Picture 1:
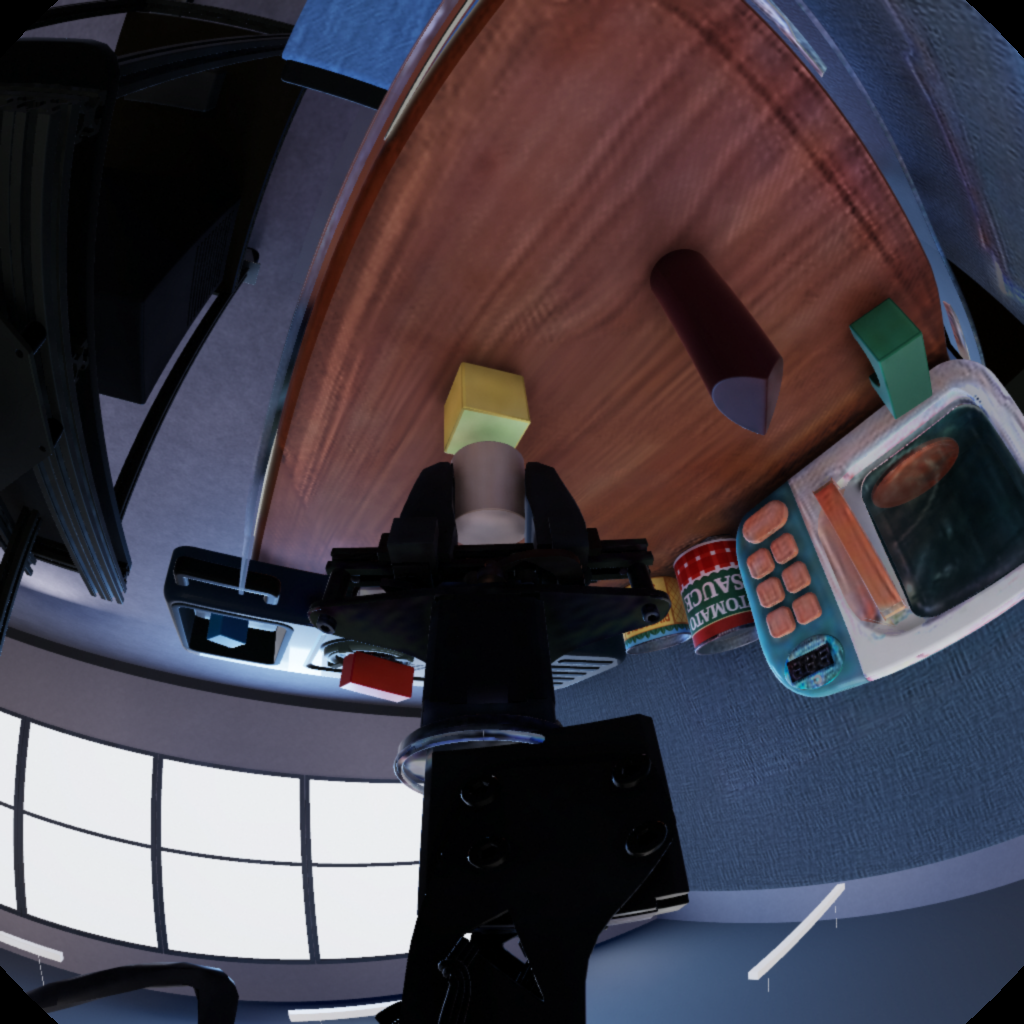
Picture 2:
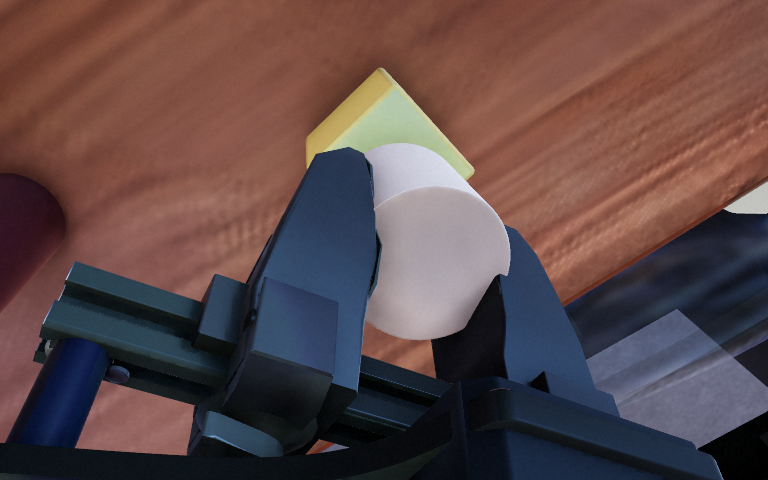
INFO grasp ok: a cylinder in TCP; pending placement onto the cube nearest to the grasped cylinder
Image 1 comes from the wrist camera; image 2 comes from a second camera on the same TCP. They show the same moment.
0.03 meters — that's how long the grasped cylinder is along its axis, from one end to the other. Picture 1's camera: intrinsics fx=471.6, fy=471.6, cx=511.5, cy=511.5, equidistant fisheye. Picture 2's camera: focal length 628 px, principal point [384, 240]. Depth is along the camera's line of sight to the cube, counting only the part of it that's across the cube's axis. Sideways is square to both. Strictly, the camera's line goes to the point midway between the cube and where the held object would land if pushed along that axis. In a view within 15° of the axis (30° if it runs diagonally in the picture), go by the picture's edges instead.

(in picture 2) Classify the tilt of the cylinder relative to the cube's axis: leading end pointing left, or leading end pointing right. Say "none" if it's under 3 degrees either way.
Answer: none

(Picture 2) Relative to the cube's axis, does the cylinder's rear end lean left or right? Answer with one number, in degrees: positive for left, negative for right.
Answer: -2

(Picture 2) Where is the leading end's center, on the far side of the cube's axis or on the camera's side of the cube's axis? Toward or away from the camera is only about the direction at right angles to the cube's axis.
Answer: Far side

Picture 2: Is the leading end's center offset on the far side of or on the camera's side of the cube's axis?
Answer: Far side
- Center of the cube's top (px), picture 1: [486, 438]
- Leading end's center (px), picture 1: [487, 464]
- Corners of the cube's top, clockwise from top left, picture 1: [462, 407], [532, 421], [506, 465], [442, 453]
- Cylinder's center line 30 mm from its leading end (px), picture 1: [489, 530]
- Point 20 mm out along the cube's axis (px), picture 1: [488, 475]
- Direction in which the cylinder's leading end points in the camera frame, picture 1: [-0.05, -0.85, 0.53]
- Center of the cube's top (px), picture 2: [392, 170]
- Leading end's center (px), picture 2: [397, 209]
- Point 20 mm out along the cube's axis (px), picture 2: [405, 197]
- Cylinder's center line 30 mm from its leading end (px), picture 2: [429, 267]
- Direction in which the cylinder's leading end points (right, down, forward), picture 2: [-0.16, -0.37, 0.91]
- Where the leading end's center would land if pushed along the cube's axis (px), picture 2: [386, 185]
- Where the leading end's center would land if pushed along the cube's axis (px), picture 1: [485, 432]
